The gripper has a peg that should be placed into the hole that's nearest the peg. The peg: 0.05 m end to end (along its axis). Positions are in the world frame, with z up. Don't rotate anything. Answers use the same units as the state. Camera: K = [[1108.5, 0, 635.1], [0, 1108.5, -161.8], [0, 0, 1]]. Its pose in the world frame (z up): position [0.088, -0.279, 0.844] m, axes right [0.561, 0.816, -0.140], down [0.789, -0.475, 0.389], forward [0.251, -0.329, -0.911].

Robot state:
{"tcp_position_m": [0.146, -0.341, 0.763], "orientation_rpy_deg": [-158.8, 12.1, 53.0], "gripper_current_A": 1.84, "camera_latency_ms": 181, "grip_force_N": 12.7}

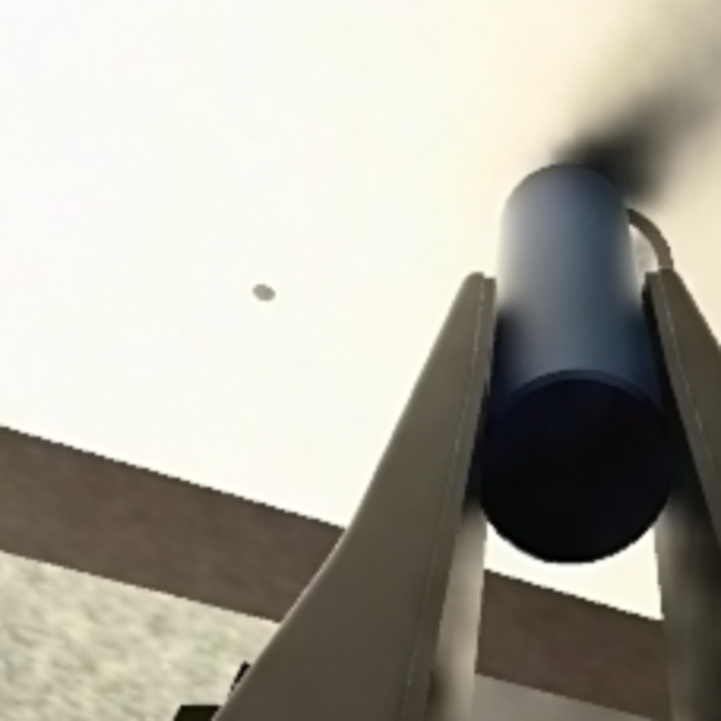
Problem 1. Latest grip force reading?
12.7 N
